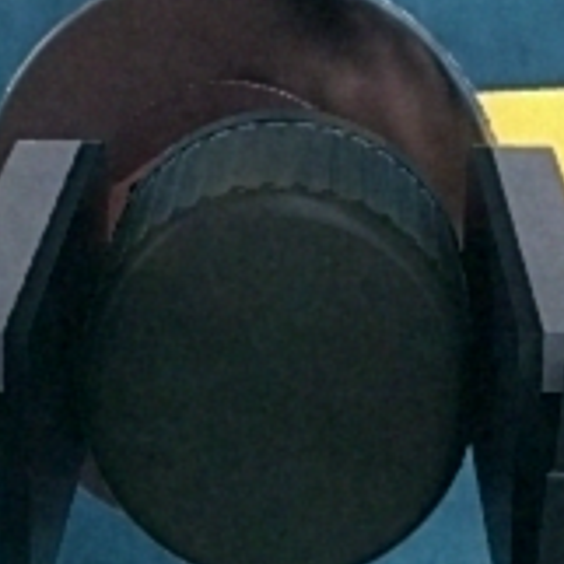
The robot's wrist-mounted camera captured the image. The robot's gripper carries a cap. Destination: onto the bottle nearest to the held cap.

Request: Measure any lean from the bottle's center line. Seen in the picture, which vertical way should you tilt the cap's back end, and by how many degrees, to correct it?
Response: Up, 17°

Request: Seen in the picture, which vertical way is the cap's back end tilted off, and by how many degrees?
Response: Down, 17°

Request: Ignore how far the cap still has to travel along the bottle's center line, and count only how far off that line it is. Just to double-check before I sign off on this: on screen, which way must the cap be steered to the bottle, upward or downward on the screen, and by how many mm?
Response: Upward, 2 mm

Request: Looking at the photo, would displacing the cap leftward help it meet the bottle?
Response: Yes

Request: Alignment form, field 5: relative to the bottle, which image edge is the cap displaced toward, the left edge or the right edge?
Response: Right edge
